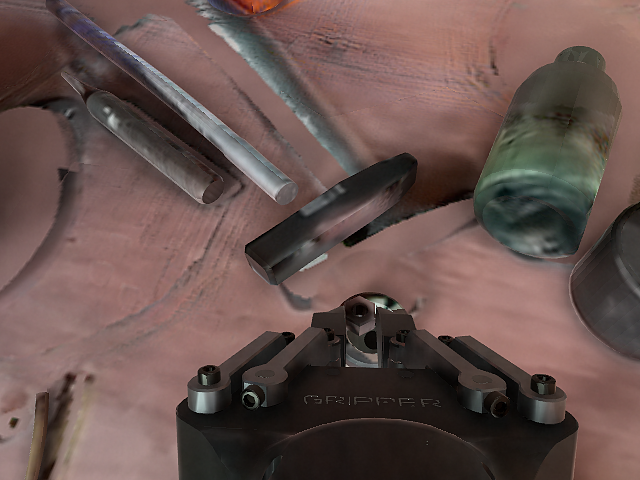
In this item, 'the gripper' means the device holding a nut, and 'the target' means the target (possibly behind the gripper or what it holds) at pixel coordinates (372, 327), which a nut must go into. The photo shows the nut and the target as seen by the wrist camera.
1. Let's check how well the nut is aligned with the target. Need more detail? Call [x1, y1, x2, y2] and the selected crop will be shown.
[290, 260, 420, 390]
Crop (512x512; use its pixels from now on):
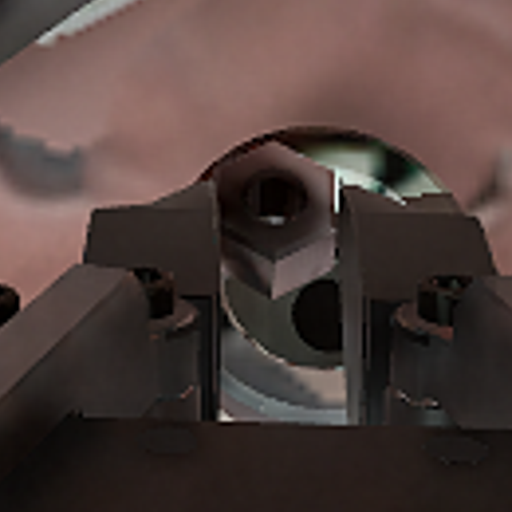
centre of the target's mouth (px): (323, 266)
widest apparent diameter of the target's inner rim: 215 px
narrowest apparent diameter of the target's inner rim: 198 px
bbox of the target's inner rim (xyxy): [216, 168, 430, 368]
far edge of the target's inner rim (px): (334, 168)
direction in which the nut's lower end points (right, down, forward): [0.03, 0.63, 0.78]
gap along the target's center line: 6.4 mm
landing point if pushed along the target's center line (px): (269, 261)
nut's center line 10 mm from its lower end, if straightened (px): (274, 207)
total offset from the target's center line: 6.3 mm
